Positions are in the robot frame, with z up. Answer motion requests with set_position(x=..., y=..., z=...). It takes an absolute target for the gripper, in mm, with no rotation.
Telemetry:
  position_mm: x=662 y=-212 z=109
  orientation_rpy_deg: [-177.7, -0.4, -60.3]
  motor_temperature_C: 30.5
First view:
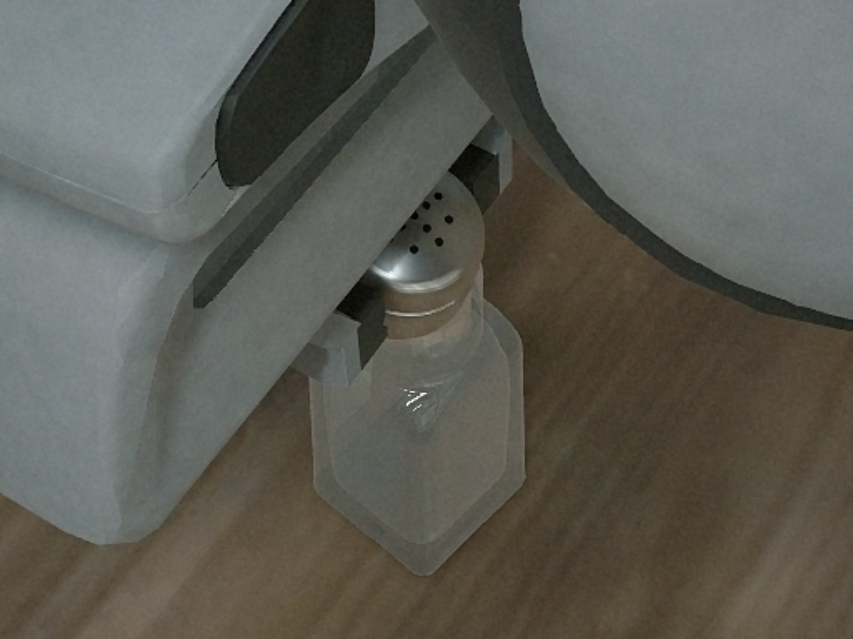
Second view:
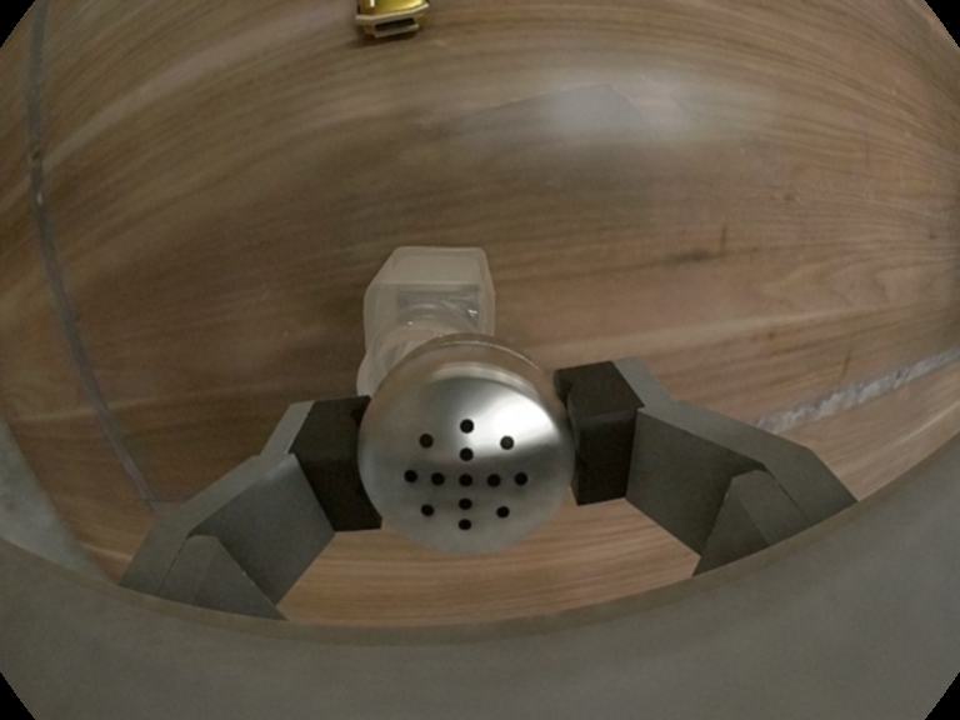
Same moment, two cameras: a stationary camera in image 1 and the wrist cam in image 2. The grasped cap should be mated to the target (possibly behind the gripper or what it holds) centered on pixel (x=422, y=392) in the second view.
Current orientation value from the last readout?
[-177.7, -0.4, -60.3]
